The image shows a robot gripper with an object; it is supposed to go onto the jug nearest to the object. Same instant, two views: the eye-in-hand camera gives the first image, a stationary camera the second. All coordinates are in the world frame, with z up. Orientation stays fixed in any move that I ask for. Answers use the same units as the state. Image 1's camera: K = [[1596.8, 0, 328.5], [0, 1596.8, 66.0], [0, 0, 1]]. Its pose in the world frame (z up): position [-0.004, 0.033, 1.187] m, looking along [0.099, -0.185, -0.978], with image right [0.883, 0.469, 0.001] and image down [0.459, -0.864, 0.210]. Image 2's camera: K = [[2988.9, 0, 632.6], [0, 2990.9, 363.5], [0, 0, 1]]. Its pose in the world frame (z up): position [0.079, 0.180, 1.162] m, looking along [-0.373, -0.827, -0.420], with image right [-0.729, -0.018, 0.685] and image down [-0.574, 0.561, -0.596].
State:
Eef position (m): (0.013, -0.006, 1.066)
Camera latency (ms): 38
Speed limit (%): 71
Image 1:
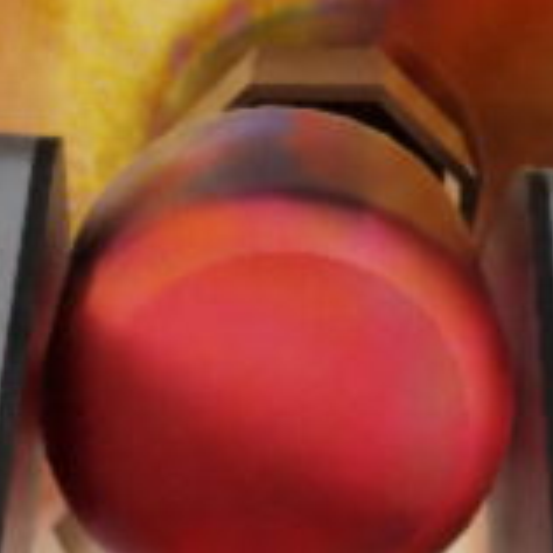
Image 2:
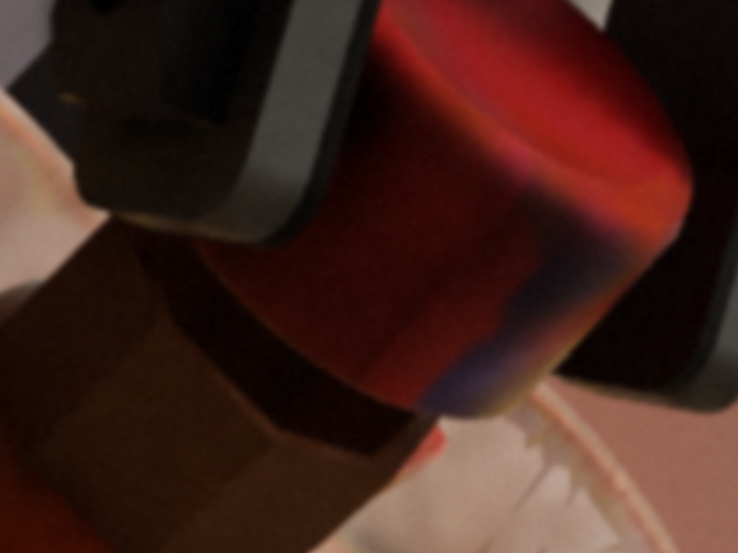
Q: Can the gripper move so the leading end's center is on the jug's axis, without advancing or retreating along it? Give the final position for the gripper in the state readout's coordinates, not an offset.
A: (0.014, -0.001, 1.066)
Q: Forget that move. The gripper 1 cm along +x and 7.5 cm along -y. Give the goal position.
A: (0.023, -0.081, 1.066)
